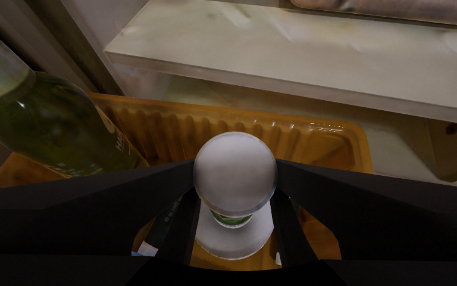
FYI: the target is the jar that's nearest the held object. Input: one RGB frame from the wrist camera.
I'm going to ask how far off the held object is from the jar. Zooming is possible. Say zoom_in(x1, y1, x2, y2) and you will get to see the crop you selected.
zoom_in(180, 120, 320, 260)
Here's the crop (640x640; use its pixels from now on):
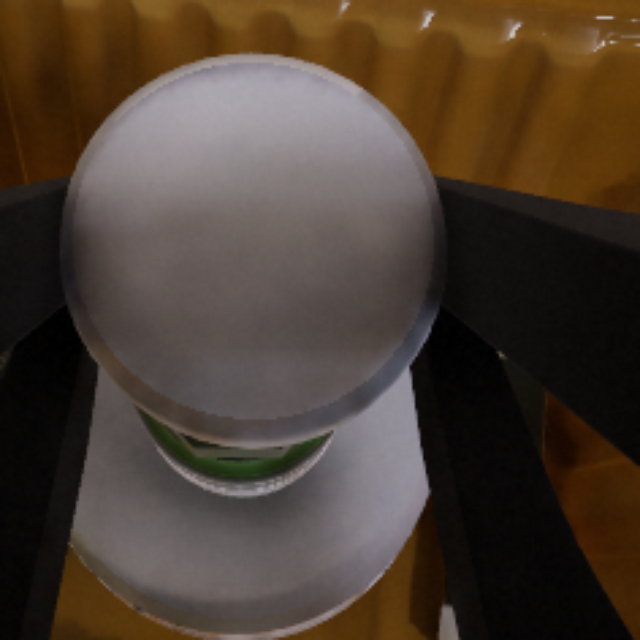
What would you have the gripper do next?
Swing the held object's top 7° further from the camera, pivoting on its bottom. Move the held object 1.8 mm to the left and 2.4 mm further from the camera. Then slide it straight on.
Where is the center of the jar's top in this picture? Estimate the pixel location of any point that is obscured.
(238, 342)
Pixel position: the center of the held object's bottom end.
(251, 256)
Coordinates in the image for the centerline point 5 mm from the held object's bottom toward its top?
(251, 240)
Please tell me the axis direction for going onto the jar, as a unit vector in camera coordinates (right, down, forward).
[0.04, 0.51, 0.86]
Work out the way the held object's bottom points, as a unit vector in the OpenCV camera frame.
[0.03, 0.40, 0.92]
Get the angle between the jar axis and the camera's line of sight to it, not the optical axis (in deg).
16°
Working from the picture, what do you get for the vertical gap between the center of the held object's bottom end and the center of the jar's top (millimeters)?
34.2 mm
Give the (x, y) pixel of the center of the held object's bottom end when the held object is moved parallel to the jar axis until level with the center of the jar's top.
(254, 361)
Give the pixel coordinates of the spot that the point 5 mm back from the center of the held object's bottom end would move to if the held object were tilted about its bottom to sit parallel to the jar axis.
(251, 234)
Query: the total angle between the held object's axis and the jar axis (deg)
7°
